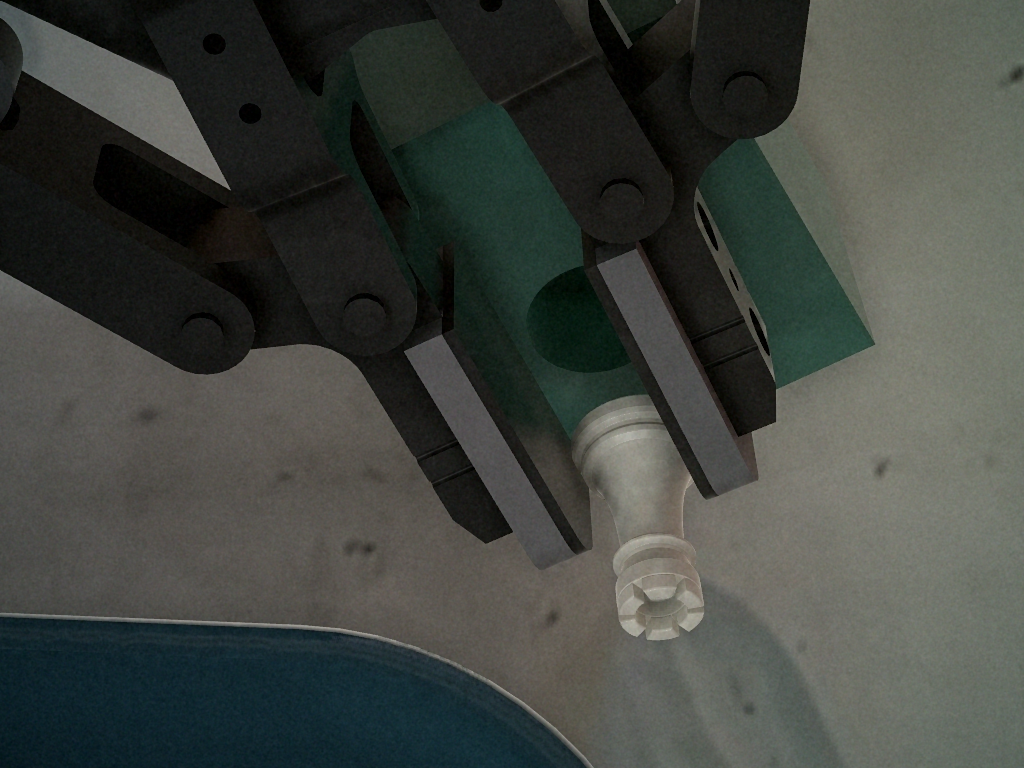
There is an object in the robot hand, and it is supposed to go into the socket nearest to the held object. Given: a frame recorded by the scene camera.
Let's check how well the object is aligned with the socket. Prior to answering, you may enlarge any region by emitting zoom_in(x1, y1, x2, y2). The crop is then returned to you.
zoom_in(320, 110, 830, 620)
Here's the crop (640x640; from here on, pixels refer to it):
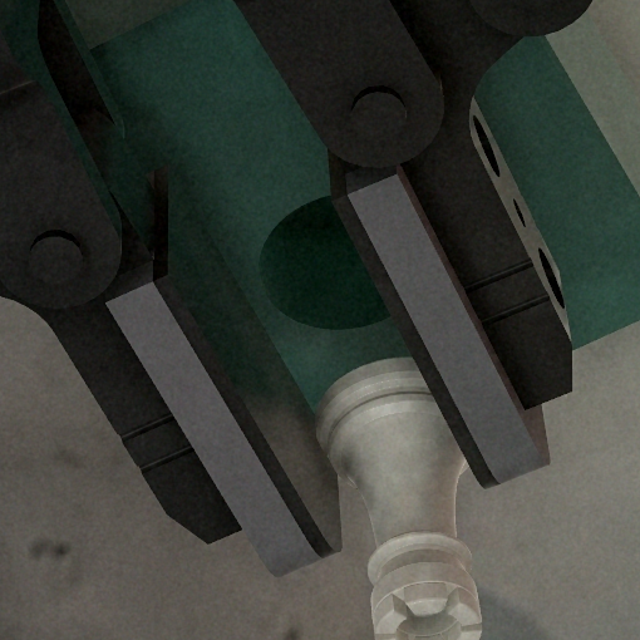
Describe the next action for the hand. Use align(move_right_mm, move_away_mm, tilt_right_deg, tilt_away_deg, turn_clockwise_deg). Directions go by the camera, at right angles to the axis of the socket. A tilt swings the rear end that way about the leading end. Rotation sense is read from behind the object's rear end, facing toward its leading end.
align(-2.3, -1.9, 3, -7, 0)
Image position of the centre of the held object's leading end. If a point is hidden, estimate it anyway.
(398,409)
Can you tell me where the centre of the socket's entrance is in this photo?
(346,262)
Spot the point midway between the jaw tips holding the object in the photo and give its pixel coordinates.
(379,420)
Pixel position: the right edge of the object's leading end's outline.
(482,395)
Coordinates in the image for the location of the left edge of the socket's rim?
(259,279)
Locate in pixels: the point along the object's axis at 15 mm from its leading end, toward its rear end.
(413,522)
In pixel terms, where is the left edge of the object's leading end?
(314,422)
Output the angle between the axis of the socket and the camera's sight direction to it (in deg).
40
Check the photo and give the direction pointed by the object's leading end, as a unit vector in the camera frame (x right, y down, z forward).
[-0.07, -0.74, 0.67]
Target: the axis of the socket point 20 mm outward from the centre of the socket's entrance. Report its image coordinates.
(371,386)
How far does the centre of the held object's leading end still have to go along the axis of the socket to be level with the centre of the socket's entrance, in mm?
22.2 mm
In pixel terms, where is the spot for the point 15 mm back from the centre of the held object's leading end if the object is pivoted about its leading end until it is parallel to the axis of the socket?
(419,509)
